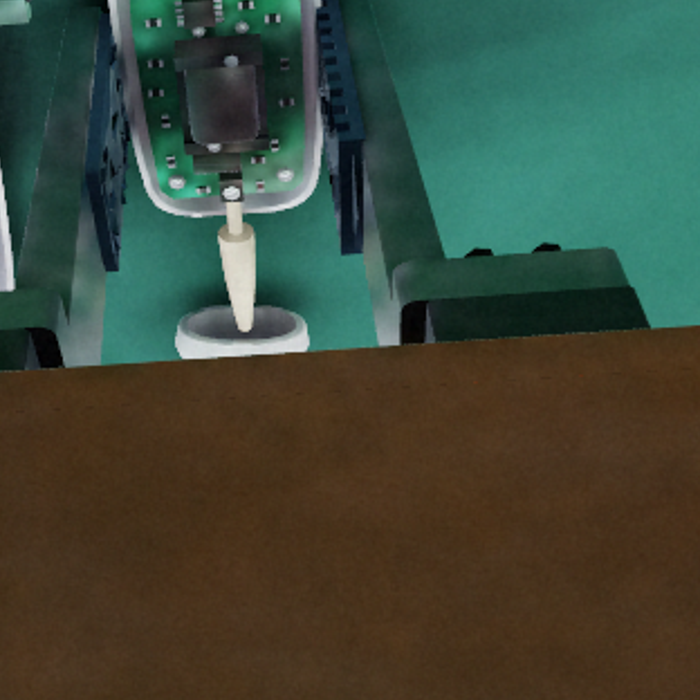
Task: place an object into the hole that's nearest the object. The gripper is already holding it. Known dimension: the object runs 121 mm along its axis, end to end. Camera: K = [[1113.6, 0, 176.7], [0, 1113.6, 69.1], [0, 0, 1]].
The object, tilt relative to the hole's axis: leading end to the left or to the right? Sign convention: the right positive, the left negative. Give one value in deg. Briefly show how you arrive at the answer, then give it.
Leading end at x=245, y=326
50 mm back along its center line: x=225, y=121
If it were straight, that would be at x=247, y=119
The difference has a component of 22.3 px to the left
At about 5.63 px/mm, that's 22.3 / 5.63 = 4.0 mm
Its back end leans asin(4.0 / 50) = 5° that way, so its leading end points to the right
Answer: 5
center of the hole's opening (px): x=242, y=323
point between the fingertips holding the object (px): x=220, y=52
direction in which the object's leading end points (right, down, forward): [0.10, 0.85, 0.52]
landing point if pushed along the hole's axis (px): x=245, y=329
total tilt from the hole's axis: 5°
